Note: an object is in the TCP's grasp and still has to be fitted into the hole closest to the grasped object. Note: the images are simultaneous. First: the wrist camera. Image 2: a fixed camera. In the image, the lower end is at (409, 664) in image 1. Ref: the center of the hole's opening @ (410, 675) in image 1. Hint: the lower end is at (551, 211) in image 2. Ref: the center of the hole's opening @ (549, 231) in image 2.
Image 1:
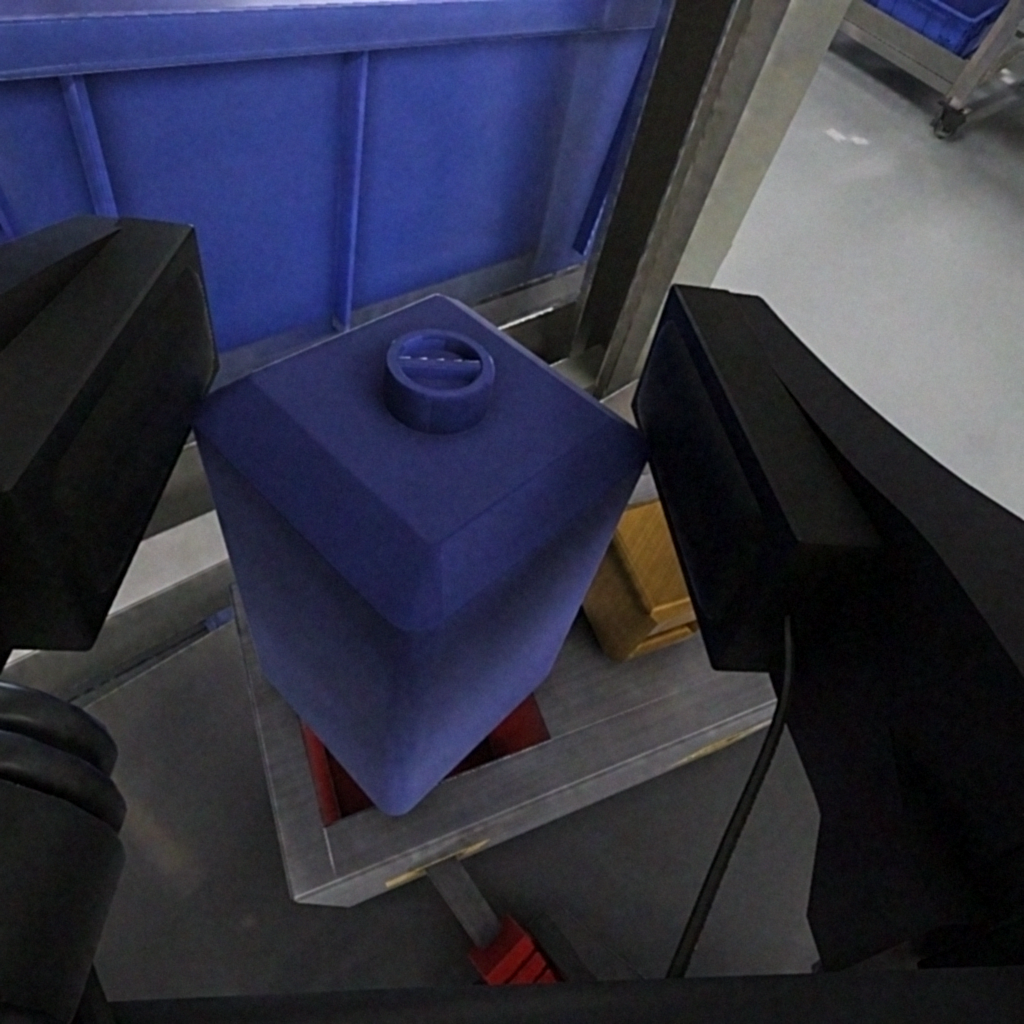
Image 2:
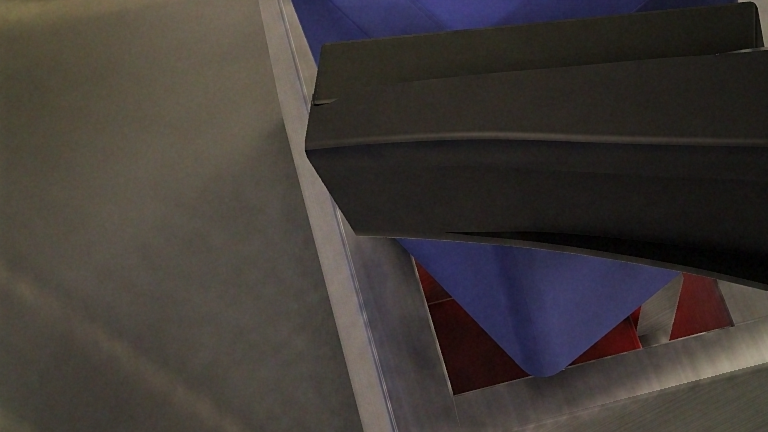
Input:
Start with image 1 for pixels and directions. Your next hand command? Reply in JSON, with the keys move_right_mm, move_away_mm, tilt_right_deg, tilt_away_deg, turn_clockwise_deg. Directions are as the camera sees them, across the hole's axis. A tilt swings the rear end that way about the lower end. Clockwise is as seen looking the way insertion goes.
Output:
{"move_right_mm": 0.3, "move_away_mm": 0.1, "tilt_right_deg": -1, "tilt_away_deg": -8, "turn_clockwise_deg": 24}
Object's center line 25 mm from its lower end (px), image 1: (415, 601)
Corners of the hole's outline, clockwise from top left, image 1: (274, 612), (478, 555), (550, 739), (323, 826)
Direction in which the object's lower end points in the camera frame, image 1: [-0.16, 0.62, 0.76]
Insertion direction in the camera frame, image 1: [-0.15, 0.51, 0.85]
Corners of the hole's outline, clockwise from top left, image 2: (379, 144), (636, 83), (733, 325), (452, 395)
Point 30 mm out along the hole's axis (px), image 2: (556, 131)
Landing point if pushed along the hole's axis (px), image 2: (549, 233)
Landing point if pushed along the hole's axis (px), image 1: (409, 675)
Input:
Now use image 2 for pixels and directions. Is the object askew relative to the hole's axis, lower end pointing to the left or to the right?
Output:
Right
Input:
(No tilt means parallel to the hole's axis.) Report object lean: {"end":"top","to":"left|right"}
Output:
{"end":"top","to":"left"}
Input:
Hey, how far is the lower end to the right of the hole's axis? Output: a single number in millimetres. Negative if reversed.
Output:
+0.1
